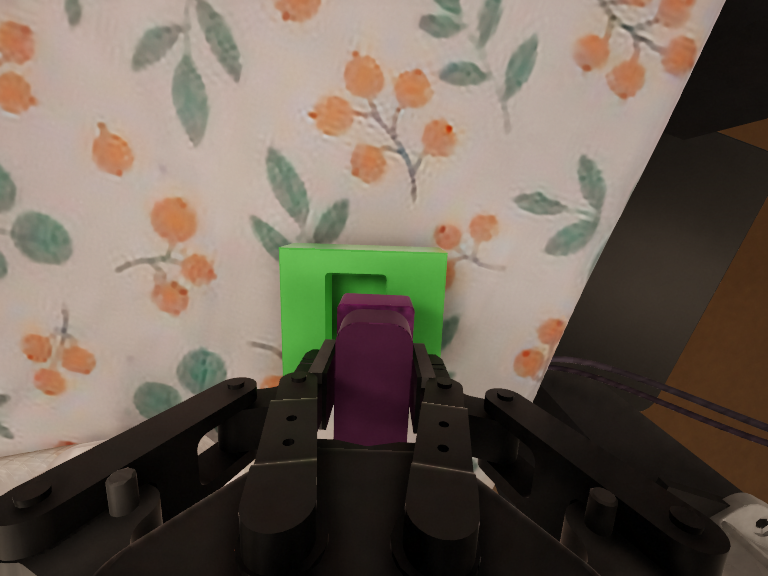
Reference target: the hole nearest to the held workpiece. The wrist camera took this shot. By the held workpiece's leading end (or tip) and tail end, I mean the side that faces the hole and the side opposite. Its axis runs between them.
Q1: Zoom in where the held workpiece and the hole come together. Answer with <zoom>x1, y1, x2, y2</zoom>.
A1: <zoom>230, 200, 470, 440</zoom>
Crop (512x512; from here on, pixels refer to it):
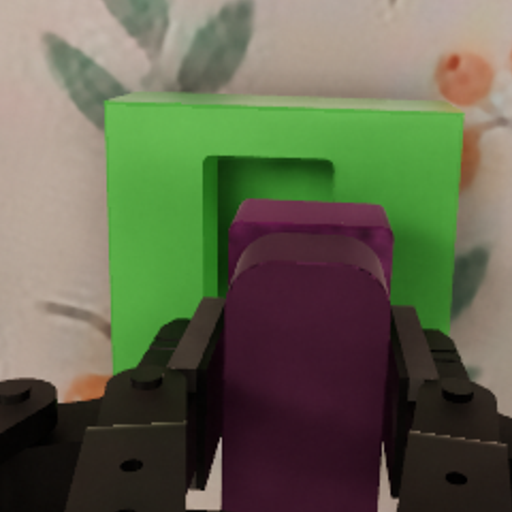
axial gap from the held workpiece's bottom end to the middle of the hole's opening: 24.2 mm
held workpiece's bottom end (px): (307, 338)
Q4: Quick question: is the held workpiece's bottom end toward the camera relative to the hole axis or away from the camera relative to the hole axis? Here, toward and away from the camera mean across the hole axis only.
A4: away
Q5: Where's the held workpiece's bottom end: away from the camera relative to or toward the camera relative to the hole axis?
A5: away
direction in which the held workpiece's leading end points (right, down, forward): [-0.01, -0.21, 0.98]
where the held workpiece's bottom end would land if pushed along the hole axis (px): (311, 299)
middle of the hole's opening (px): (266, 281)
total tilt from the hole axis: 1°
